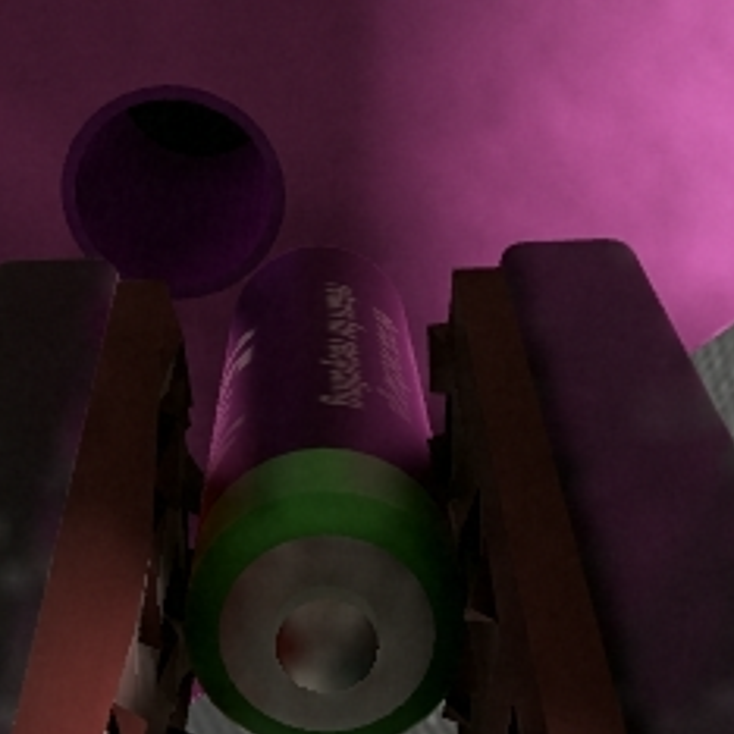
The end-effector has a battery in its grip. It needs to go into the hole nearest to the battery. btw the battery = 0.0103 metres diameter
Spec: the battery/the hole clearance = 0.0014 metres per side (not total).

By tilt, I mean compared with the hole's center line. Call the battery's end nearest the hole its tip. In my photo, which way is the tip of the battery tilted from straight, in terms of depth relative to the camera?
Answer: Away from the camera
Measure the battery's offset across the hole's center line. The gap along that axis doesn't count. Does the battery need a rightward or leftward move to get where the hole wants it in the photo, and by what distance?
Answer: Leftward, 10.0 mm
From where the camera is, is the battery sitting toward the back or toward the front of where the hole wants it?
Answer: back
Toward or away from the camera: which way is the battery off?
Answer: Away from the camera
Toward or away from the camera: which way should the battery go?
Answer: Toward the camera
